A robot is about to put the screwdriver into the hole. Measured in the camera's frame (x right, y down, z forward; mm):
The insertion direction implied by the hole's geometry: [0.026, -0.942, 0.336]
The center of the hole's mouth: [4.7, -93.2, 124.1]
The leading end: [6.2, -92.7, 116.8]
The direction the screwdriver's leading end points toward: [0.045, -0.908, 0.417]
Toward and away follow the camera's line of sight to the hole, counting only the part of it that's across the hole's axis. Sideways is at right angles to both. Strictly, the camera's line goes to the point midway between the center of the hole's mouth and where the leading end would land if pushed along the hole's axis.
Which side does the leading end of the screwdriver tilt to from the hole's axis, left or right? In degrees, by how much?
right, 1 degree
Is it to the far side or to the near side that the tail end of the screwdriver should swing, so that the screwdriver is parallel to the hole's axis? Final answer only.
far side
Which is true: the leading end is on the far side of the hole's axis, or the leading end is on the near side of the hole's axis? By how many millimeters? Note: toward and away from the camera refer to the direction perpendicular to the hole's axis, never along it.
near side, 6.7 mm
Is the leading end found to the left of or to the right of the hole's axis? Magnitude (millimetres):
right, 1.8 mm
